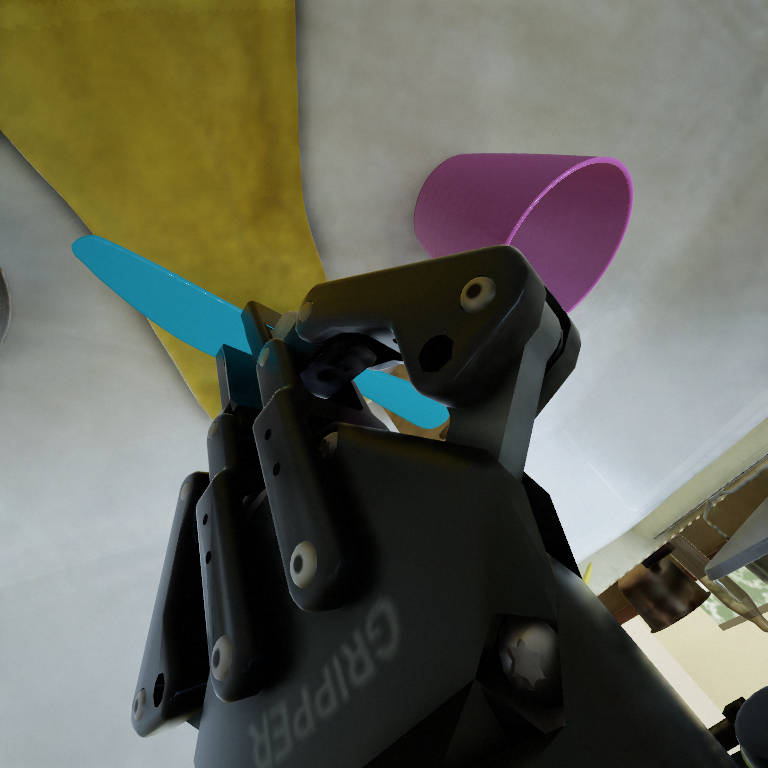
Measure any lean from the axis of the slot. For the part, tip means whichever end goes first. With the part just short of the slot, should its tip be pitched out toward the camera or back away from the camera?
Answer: Back away from the camera
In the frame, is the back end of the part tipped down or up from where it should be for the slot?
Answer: up
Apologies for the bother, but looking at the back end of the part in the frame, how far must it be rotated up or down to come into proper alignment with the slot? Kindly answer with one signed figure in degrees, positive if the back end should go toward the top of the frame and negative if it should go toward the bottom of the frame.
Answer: -6°
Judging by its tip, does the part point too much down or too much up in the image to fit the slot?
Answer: down
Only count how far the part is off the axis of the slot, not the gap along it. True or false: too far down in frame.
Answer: False
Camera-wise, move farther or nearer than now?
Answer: Farther
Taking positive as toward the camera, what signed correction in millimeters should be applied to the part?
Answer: -5 mm
